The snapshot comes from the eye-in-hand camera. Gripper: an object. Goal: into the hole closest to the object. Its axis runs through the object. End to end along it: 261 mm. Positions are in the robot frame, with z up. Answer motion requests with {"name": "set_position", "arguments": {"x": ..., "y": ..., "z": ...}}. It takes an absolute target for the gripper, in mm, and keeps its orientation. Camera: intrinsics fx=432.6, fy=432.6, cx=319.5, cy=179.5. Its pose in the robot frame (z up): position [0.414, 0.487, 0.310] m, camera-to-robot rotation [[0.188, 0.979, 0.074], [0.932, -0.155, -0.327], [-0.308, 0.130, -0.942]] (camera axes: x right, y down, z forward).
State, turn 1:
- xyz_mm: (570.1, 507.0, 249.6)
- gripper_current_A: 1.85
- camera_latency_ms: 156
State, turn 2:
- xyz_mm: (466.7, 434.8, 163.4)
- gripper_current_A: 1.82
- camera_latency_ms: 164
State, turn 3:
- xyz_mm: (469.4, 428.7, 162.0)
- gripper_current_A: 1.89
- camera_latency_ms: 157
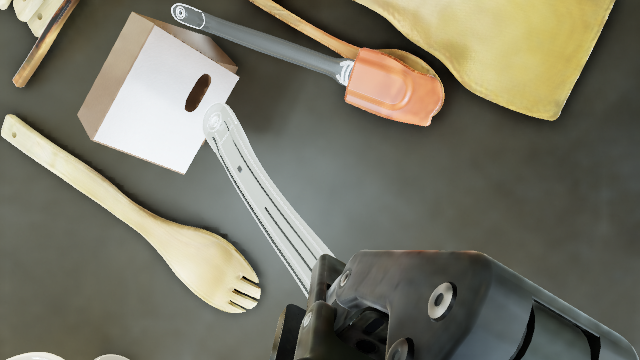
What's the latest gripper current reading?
1.89 A
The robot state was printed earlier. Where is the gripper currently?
(469.4, 428.7, 162.0)
